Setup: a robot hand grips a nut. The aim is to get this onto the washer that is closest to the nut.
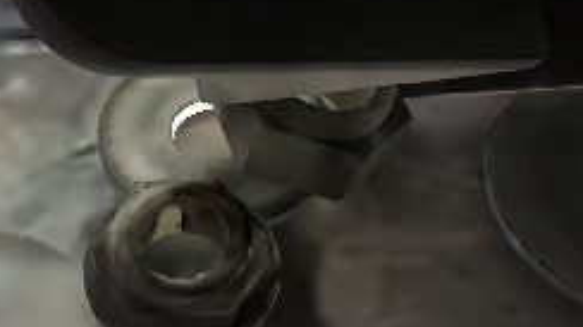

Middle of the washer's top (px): (217, 130)
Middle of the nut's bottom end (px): (302, 124)
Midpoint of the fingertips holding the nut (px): (293, 68)
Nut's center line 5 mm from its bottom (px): (314, 97)
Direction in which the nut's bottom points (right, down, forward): [-0.29, 0.58, 0.76]
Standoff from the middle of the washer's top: 5.3 mm
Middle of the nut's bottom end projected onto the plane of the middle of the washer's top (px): (298, 154)
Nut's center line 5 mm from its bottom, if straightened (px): (305, 95)
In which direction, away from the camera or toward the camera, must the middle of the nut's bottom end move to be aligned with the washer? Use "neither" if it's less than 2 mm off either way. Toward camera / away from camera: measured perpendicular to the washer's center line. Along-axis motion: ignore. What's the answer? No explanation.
Away
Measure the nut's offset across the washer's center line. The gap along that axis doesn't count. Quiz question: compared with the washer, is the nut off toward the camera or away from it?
Toward it
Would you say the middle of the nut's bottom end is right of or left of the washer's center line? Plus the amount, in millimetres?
Right, 10.0 mm
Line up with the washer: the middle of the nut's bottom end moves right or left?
Left
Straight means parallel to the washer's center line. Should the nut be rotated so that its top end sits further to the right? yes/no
no
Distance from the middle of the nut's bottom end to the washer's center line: 10.4 mm
